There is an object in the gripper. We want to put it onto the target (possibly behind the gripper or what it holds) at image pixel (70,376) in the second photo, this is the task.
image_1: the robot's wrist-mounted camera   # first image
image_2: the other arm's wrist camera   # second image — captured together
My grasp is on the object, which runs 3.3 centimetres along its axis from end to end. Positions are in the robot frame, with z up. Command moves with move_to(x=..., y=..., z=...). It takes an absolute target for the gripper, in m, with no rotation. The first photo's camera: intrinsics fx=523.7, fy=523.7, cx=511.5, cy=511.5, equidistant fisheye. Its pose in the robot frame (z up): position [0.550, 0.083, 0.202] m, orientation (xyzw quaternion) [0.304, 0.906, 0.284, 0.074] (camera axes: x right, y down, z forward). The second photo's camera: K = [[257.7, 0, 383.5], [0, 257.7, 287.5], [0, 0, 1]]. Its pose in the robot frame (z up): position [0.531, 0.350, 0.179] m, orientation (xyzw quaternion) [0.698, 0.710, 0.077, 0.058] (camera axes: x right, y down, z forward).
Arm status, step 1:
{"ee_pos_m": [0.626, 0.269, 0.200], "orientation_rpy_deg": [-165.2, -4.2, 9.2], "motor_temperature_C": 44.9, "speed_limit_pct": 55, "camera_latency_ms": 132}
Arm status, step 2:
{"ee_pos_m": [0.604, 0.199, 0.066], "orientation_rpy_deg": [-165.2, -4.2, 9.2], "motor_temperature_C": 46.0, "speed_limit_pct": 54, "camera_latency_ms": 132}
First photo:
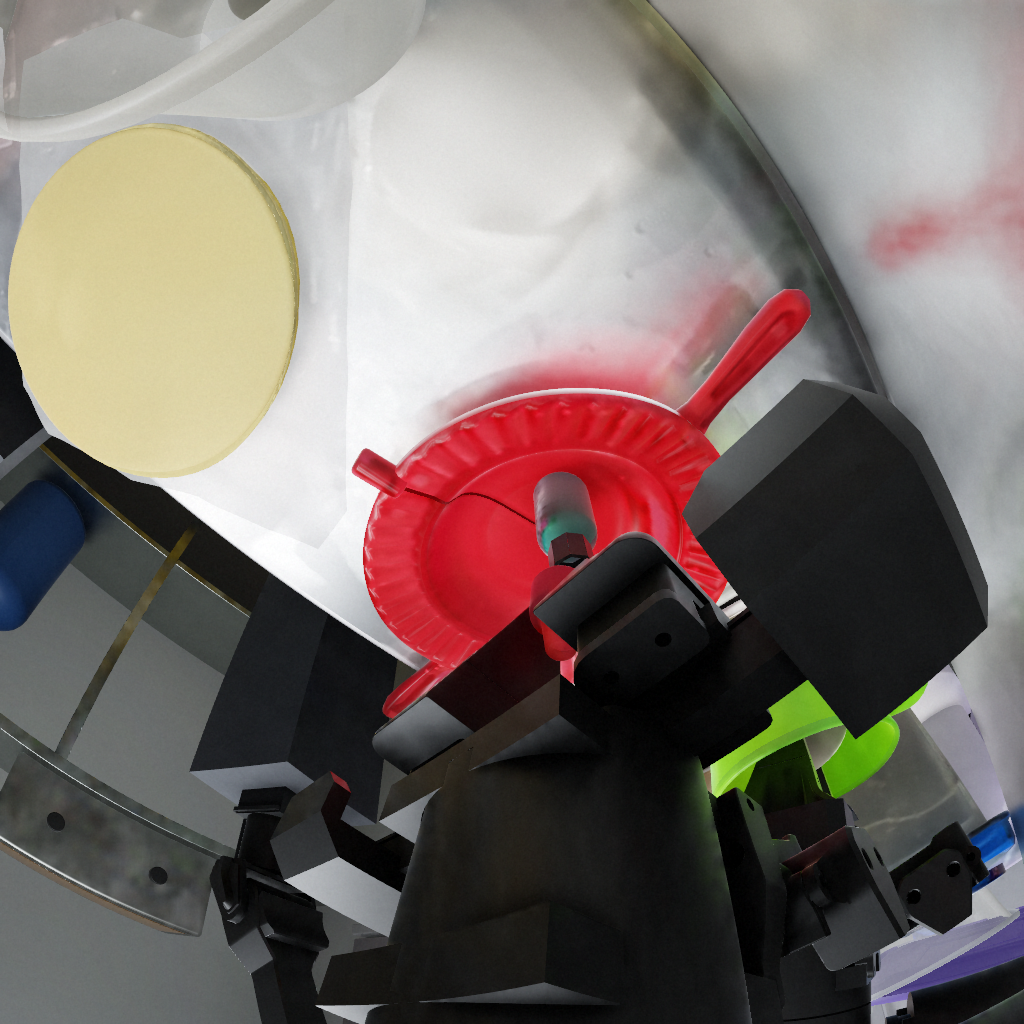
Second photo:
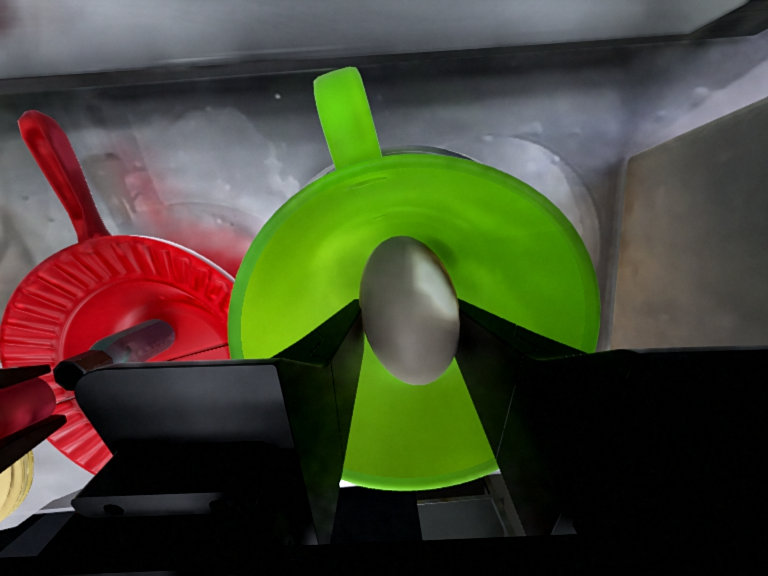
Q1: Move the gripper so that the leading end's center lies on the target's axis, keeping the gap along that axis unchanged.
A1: move_to(x=0.600, y=0.203, z=0.066)
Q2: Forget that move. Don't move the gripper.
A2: move_to(x=0.604, y=0.199, z=0.066)
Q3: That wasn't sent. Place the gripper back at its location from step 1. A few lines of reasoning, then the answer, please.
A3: Now at [0.604, 0.199, 0.066]
Move by [0.022, 0.070, 0.134]
x: 0.604 + 0.022 = 0.626
y: 0.199 + 0.070 = 0.269
z: 0.066 + 0.134 = 0.200
Answer: move_to(x=0.626, y=0.269, z=0.200)
